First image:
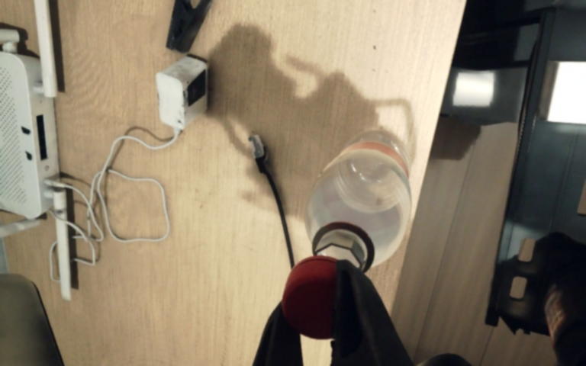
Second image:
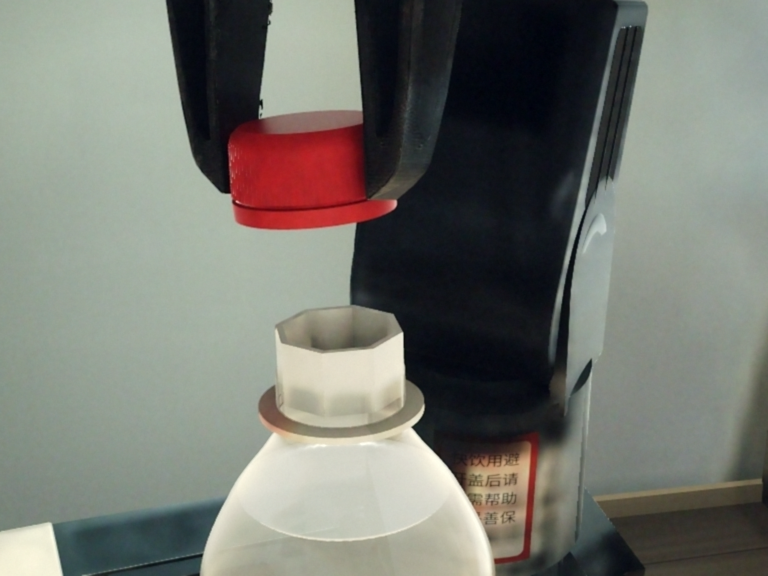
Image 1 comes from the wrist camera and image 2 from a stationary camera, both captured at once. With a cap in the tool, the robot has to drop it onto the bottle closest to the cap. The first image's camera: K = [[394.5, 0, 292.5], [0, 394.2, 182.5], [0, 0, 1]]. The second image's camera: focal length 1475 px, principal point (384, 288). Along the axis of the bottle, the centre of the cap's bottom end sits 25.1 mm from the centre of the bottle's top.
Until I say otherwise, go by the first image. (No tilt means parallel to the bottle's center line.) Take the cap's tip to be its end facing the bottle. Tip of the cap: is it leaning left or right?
Left.
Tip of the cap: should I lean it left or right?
Right.
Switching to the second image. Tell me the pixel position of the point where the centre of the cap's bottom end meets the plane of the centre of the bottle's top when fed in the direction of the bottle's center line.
(321, 333)
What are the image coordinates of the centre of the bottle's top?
(338, 328)
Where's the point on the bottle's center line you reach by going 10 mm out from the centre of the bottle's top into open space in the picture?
(336, 280)
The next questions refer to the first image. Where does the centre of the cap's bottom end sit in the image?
(322, 287)
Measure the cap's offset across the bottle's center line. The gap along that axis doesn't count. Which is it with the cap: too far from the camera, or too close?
Too close to the camera, 3.4 mm.
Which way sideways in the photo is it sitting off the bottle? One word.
left
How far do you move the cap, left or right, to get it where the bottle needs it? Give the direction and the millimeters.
2.4 mm right
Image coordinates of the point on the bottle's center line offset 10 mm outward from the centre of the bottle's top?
(332, 277)
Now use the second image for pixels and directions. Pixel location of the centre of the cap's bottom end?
(315, 210)
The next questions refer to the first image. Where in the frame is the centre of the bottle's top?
(336, 266)
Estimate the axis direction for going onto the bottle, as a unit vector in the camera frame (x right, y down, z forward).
[0.29, -0.31, 0.90]
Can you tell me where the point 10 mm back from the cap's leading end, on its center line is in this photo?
(319, 300)
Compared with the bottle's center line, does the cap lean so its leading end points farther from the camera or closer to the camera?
Farther
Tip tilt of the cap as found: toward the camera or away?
As found, the tip is tilted 3° away from the camera.
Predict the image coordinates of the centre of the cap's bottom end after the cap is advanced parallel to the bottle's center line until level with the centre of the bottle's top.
(334, 258)
